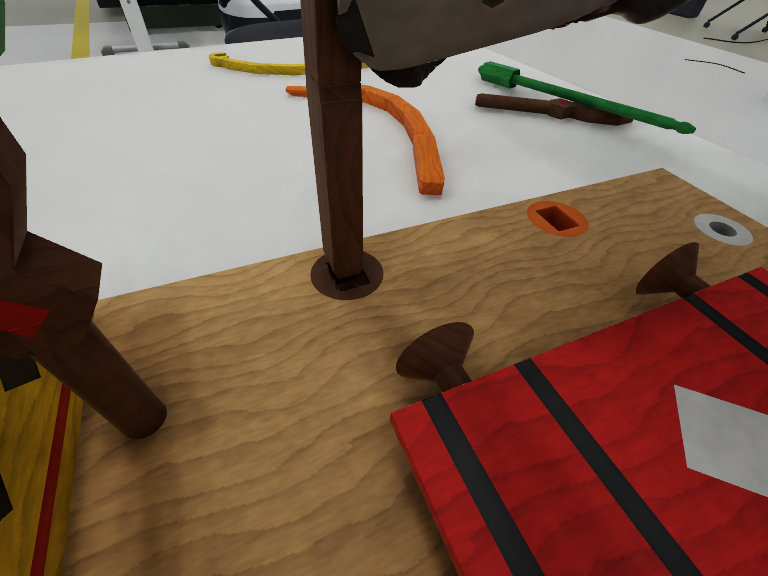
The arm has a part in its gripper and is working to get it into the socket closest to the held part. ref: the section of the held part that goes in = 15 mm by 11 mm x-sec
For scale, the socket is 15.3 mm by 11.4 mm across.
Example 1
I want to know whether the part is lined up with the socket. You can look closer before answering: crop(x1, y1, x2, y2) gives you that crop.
crop(240, 140, 440, 340)
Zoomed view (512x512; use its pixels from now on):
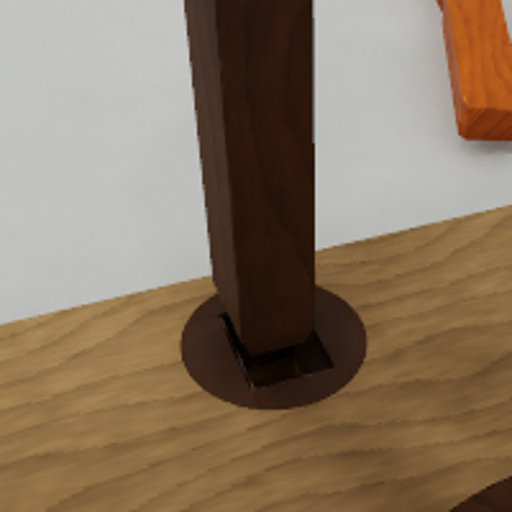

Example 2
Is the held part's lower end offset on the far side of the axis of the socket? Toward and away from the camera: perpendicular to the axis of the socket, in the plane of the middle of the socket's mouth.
yes

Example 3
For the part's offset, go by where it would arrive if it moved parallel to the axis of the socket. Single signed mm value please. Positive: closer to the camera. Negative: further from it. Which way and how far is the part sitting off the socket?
-1

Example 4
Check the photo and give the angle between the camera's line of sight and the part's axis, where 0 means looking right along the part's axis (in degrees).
48°

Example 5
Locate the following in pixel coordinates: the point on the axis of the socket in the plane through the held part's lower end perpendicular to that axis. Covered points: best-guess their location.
[273, 329]

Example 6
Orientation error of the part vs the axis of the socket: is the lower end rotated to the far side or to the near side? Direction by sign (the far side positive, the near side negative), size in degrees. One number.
-2

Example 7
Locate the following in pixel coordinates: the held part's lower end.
[264, 323]

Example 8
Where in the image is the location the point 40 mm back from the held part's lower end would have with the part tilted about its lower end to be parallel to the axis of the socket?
[252, 79]

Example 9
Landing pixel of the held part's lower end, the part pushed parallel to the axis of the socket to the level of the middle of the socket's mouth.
[264, 334]

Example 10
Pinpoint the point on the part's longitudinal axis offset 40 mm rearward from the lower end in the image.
[250, 73]

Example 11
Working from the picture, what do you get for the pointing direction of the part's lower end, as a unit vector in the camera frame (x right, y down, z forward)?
[-0.04, 0.70, 0.71]

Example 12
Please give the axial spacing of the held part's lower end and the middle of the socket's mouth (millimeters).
2 mm

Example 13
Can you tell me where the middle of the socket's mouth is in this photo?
[274, 340]
